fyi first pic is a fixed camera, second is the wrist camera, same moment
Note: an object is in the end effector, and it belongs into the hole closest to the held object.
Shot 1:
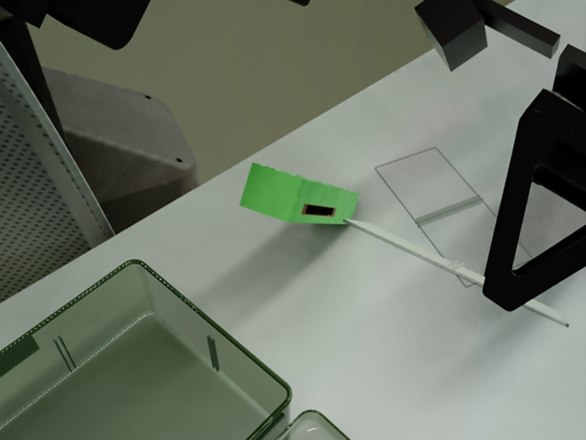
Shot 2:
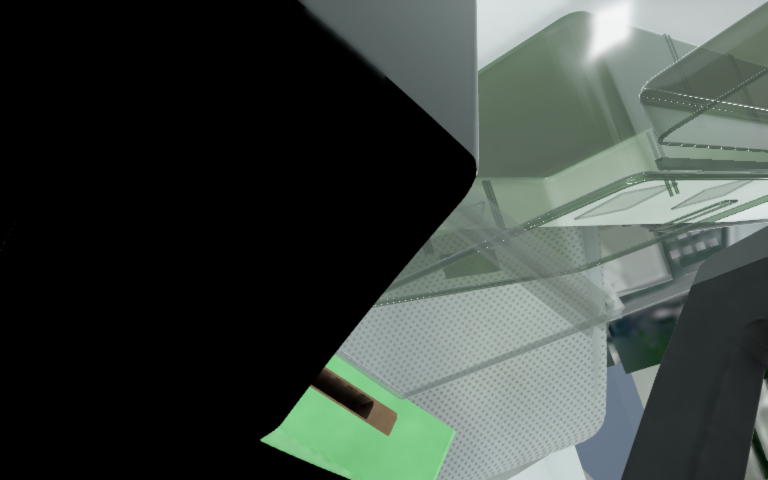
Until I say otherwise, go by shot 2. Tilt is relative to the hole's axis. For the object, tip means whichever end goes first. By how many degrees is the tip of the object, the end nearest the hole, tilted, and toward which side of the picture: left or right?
6° to the left
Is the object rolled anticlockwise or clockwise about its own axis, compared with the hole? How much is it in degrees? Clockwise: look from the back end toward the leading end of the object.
0°
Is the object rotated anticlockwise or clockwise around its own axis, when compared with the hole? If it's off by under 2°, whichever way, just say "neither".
neither
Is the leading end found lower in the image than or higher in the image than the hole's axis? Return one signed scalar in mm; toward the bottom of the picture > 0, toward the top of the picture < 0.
0.3
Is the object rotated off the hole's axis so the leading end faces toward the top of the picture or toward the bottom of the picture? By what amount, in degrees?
4° down
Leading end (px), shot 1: (355, 221)
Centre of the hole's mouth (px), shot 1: (320, 210)
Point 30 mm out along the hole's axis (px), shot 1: (375, 229)
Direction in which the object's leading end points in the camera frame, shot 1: [-0.85, -0.41, 0.32]
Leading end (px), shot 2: (299, 326)
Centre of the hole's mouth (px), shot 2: (268, 345)
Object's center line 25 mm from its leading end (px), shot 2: (366, 284)
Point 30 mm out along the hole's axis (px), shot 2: (320, 311)
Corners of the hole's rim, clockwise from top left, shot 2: (164, 266), (374, 401), (365, 419), (152, 283)
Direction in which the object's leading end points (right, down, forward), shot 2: [-0.52, 0.36, 0.78]
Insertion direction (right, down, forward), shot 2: [-0.43, 0.31, 0.85]
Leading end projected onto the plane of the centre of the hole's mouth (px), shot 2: (268, 346)
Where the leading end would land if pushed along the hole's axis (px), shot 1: (320, 210)
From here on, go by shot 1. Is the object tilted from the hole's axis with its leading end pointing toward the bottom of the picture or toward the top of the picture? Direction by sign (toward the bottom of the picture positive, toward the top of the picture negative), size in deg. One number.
-7
